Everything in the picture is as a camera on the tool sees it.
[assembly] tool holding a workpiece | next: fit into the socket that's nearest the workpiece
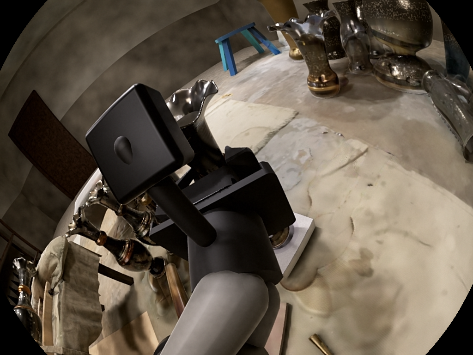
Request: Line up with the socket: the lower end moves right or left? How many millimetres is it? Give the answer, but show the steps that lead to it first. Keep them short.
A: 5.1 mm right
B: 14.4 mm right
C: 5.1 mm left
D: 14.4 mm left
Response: Lower end at (271, 231), socket at (275, 231)
Gap along the axis ≈ 13.7 mm
Pushed straight in, it lands at (273, 233)
Its miss has a component of 2.3 px left
Scale that way ≈ 0.45 px/mm
Offset = 2.3 / 0.45 = 5.1 mm
Answer: A

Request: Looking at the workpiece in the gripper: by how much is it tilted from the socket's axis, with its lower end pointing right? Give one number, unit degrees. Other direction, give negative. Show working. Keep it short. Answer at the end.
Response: Lower end at (271, 231)
50 mm back along its center line: (263, 222)
If it were straight, that would be at (263, 220)
The difference has a component of 0.4 px right
At about 0.52 px/mm, that's 0.4 / 0.52 = 0.8 mm
Its back end leans asin(0.8 / 50) = 1° that way, so its lower end points left
Answer: -1

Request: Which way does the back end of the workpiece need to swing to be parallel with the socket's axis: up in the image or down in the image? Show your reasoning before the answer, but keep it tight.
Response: Lower end at (271, 231)
50 mm back along its center line: (263, 222)
If it were straight, that would be at (263, 220)
The difference has a component of 2.0 px down in the image
At about 0.46 px/mm, that's 2.0 / 0.46 = 4.3 mm
Its back end leans asin(4.3 / 50) = 5° that way, so its lower end points up in the image
Answer: up
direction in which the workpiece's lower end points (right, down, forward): [0.44, 0.56, 0.70]
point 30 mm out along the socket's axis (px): (271, 226)
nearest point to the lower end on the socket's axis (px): (273, 229)
